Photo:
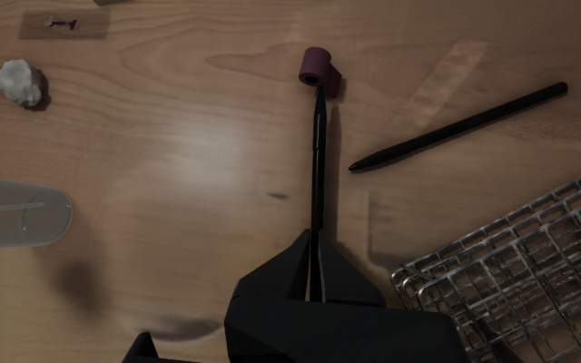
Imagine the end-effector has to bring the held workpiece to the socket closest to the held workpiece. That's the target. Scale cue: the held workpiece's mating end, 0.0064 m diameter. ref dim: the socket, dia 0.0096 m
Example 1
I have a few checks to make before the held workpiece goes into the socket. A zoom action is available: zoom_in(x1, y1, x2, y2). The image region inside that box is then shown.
zoom_in(270, 50, 370, 150)
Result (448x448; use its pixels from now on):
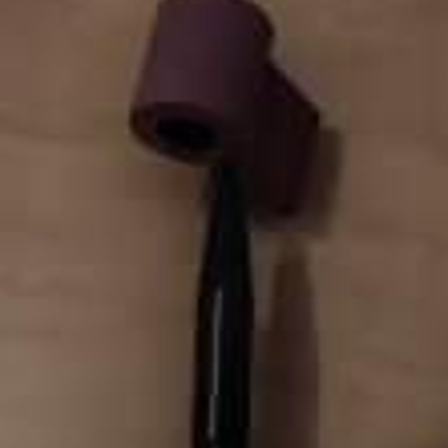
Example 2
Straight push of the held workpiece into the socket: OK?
Not yet. Swing the held workpiece's back end 12.2° left, pivoting on its leading end. Shift the held workpiece 6.7 mm left. Then guide it straight in.
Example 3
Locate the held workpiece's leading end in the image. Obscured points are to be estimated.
x=229, y=161
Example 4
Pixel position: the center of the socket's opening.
x=187, y=135
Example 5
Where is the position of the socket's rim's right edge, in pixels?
x=220, y=143
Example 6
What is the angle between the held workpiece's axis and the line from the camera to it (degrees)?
66.0°
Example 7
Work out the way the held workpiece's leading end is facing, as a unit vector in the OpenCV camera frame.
[0.03, -0.99, 0.11]
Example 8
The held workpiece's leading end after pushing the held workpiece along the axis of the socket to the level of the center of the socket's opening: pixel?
x=232, y=147
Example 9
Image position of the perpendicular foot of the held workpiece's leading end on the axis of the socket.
x=183, y=149
